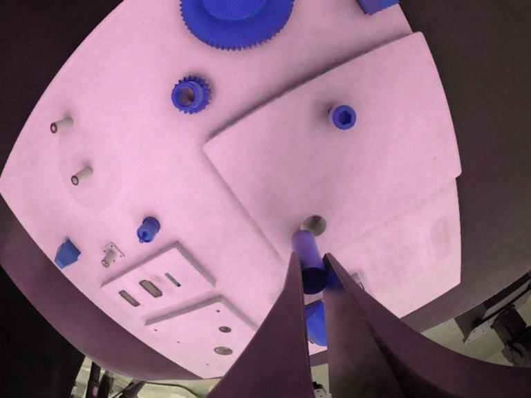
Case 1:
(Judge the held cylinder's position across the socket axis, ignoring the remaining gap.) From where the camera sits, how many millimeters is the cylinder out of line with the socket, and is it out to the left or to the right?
9.5 mm, to the left
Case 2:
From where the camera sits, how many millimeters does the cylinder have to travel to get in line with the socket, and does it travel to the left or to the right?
9.5 mm, to the right
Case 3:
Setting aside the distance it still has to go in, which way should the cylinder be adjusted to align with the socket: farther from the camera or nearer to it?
Nearer
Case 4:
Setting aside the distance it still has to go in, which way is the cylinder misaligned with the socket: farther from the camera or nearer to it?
Farther
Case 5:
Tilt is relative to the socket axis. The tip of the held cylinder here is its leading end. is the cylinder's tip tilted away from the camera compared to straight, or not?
yes
